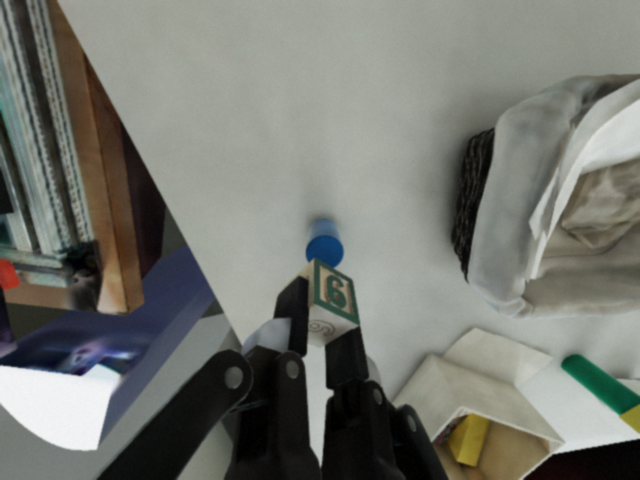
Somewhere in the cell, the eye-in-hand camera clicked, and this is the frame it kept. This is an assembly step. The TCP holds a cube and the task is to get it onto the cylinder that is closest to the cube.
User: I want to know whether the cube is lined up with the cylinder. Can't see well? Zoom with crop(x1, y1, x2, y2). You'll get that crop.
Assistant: crop(240, 210, 390, 360)
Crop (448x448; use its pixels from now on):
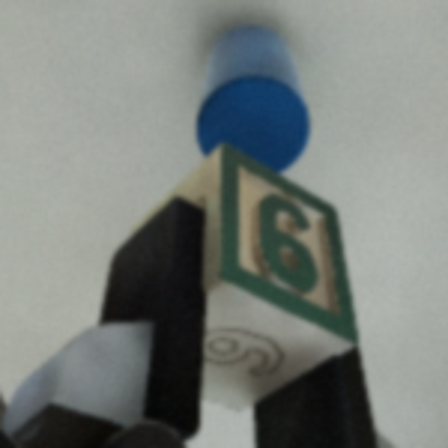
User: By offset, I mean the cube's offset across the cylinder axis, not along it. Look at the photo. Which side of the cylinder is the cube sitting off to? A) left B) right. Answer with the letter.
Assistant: A
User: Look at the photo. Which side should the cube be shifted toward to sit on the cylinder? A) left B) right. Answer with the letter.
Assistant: B
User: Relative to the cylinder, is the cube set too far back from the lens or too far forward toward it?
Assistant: Too far back from the lens, 5.3 mm.
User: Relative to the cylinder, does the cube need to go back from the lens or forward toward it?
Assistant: Forward toward the lens, 5.3 mm.
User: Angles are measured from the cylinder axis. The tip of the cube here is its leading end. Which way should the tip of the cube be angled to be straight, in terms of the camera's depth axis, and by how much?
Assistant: Away from the camera, 19.9°
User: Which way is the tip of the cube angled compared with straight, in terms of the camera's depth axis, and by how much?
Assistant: Toward the camera, 19.9°
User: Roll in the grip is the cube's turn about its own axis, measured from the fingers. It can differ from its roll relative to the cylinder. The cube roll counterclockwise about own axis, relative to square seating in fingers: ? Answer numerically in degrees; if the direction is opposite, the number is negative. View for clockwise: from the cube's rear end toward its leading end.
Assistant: -0.7
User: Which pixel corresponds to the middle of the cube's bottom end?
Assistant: [233, 216]
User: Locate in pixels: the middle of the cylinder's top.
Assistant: [253, 131]
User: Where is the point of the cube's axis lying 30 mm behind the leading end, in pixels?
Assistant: [233, 353]
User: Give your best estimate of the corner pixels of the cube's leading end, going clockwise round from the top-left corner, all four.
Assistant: [132, 224], [222, 139], [336, 207], [242, 278]
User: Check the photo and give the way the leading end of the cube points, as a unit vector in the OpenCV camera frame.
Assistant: [-0.01, -0.61, 0.79]
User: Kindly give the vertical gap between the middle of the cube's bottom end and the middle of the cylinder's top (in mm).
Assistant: 34.0 mm
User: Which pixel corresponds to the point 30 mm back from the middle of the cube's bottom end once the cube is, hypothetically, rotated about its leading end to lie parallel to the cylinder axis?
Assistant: [231, 309]
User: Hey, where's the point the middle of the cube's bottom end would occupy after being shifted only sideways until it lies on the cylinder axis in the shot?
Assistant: [256, 192]
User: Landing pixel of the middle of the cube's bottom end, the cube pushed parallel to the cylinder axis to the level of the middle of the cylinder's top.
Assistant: [235, 150]
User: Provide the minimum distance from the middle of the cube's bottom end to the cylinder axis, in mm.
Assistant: 7.1 mm
